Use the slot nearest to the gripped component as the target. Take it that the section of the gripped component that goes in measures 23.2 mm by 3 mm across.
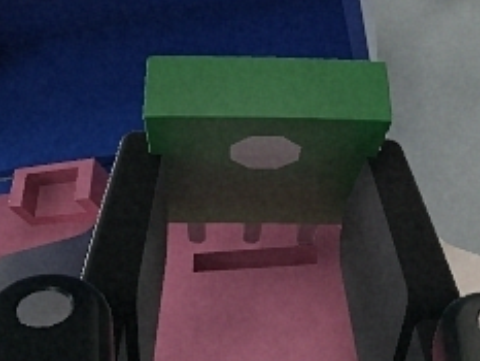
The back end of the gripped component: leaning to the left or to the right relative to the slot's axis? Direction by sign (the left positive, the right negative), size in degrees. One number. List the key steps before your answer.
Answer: Bottom at (250, 241)
50 mm back along its center line: (266, 103)
If it were straight, that would be at (154, 96)
The difference has a component of 109.3 px to the right
At about 7.55 px/mm, that's 109.3 / 7.55 = 14.5 mm
Its back end leans asin(14.5 / 50) = 17° that way, so its bottom points to the left
=> -17
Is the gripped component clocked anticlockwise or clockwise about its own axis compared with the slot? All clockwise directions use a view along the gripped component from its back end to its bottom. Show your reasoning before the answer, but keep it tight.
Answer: Across its bottom, its midline runs from (193, 241) to (307, 241)
Matched to the slot, that would run from (193, 239) to (307, 243)
So it's rolled about 2° anticlockwise
=> Anticlockwise
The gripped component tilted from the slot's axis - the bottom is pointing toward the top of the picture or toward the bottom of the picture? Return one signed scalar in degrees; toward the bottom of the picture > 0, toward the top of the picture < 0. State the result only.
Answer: -2
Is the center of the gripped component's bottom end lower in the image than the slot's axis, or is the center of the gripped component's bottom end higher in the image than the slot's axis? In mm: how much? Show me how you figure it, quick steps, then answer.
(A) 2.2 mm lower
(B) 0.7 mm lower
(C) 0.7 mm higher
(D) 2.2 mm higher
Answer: Bottom at (250, 241), slot at (254, 258)
Gap along the axis ≈ 3.5 mm
Pushed straight in, it lands at (254, 248)
Its miss has a component of 10.6 px toward the top of the picture
Scale that way ≈ 4.79 px/mm
Offset = 10.6 / 4.79 = 2.2 mm
=> D
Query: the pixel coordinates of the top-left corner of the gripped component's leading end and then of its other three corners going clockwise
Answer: (193, 236), (306, 237), (307, 246), (193, 245)
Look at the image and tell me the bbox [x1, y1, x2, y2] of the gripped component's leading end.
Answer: [193, 236, 307, 246]
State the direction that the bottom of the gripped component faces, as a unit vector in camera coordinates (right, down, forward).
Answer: [-0.07, 0.32, 0.94]
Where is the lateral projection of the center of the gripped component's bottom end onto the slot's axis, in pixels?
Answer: (249, 252)
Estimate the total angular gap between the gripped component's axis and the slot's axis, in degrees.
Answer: 17°
